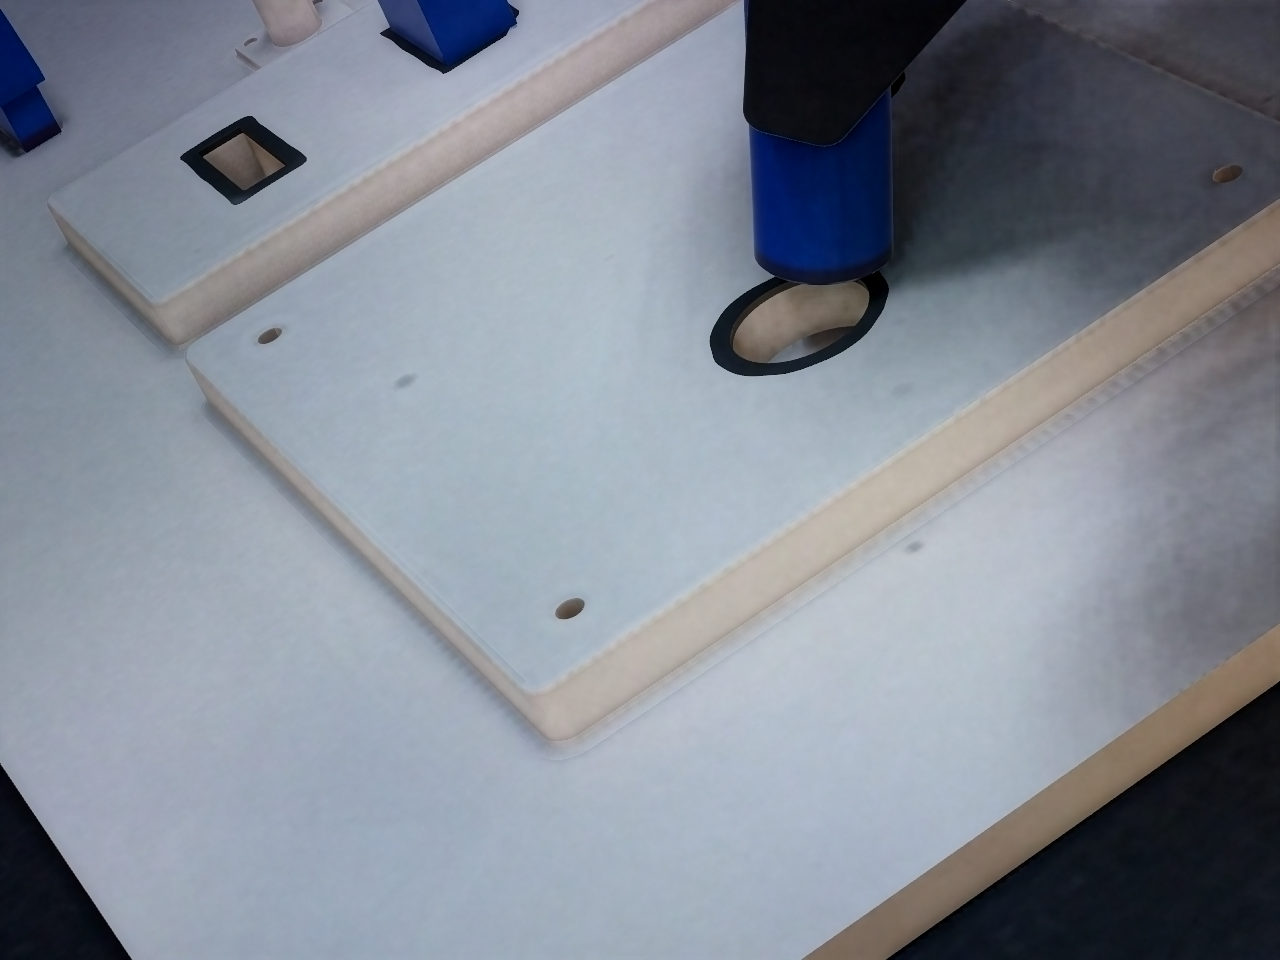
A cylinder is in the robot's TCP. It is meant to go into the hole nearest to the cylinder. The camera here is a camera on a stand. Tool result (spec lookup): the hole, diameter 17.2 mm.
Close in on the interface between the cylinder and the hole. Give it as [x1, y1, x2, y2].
[680, 90, 1020, 430]
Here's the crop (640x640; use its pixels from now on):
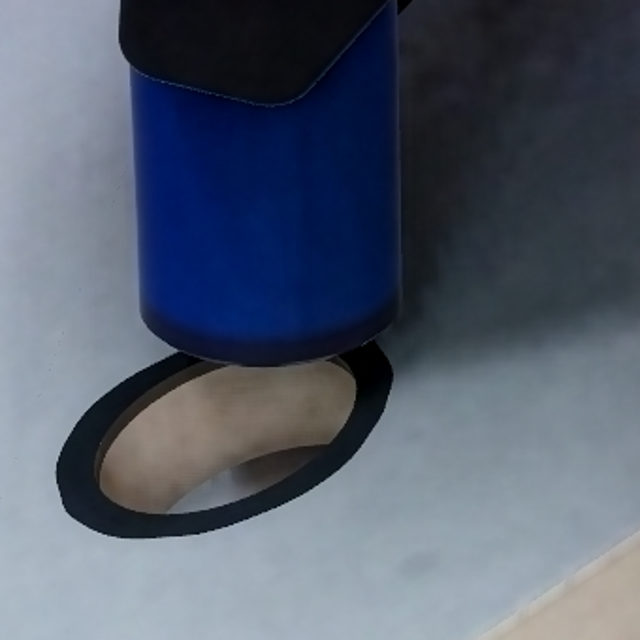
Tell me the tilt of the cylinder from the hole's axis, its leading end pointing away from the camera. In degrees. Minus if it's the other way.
0
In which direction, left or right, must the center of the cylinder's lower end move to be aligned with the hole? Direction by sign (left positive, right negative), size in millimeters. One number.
5.4
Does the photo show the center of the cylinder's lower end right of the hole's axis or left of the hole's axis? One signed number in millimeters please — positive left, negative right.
-5.4
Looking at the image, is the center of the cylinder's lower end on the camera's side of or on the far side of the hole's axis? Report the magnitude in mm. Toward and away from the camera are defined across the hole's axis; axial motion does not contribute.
Far side, 3.6 mm
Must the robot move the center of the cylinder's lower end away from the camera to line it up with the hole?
No
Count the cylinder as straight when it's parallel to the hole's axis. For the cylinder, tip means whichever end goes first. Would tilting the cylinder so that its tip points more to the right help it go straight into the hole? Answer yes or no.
yes
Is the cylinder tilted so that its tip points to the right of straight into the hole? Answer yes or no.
no
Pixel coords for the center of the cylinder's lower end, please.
x=270, y=308
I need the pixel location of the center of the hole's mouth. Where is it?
x=224, y=427
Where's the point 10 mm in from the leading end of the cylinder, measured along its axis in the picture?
x=265, y=163
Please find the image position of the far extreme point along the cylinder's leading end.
x=244, y=249
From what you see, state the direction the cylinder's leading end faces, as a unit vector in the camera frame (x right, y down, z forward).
[0.06, 0.85, 0.53]
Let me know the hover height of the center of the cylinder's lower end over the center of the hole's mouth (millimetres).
4.5 mm
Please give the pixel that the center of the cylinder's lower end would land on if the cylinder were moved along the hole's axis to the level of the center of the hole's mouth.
x=294, y=366
